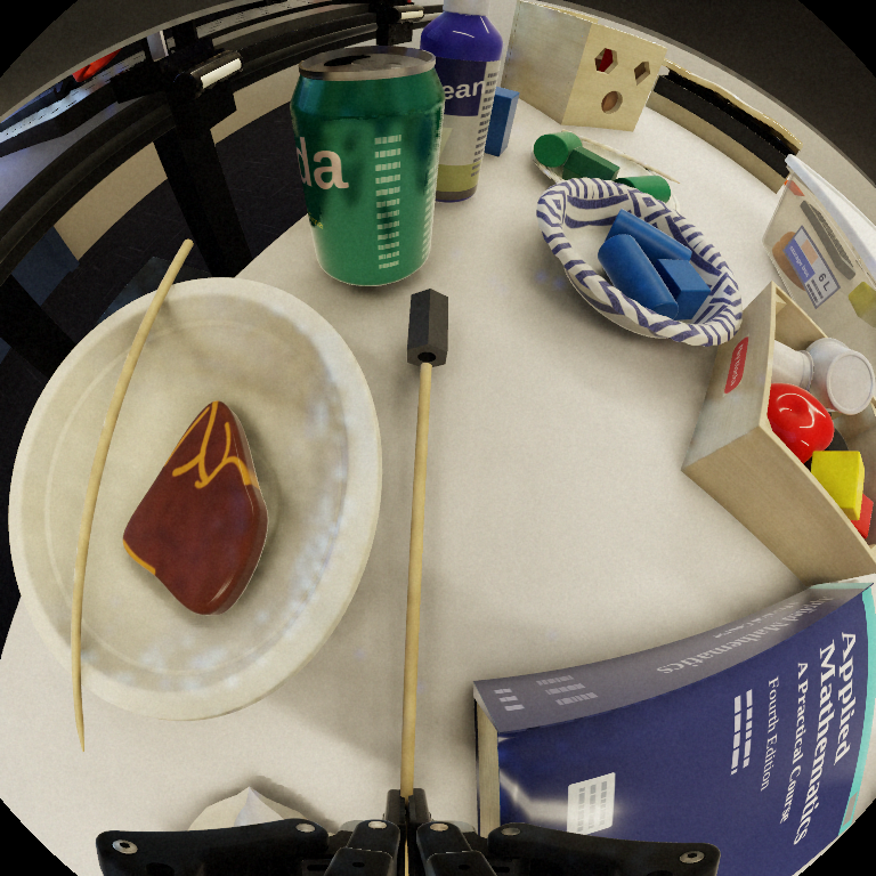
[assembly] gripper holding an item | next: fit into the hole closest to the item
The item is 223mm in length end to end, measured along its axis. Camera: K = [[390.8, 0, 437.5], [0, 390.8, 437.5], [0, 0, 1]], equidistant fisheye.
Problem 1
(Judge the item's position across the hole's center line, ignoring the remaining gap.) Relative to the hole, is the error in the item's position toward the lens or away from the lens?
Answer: Toward the lens
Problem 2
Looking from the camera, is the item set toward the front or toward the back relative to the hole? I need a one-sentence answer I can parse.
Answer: It is set toward the front.
